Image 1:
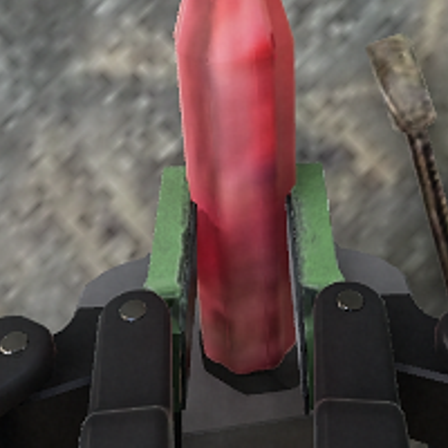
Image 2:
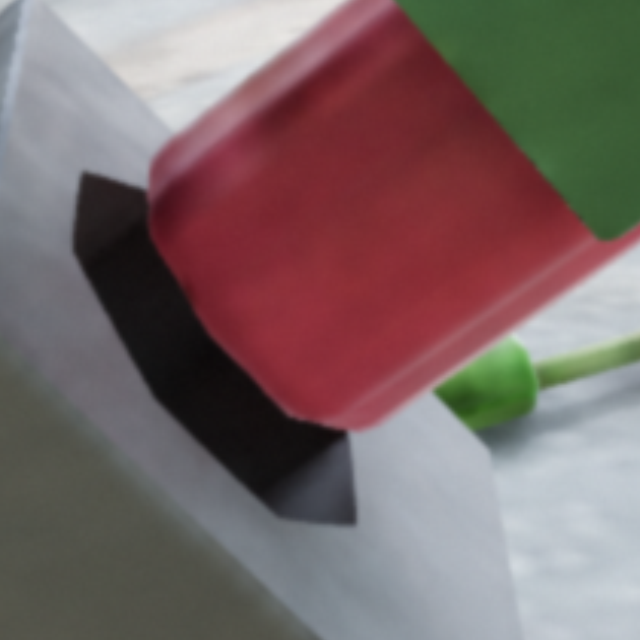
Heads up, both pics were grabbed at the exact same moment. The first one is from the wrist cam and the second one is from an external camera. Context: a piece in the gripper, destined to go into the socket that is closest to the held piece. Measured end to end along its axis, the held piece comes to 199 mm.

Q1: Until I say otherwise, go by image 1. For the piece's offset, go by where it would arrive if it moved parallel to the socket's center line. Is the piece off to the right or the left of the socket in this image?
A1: The left
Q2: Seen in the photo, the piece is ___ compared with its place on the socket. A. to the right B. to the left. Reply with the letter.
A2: B
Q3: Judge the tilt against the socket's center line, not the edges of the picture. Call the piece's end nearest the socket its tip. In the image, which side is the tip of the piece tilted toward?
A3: Right
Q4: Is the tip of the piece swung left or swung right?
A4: It's swung right.
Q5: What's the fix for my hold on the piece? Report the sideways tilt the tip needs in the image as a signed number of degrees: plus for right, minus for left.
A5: -4°
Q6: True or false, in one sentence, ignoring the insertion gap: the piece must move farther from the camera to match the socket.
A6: True, it must move farther from the camera.
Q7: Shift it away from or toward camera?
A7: Away
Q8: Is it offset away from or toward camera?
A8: Toward
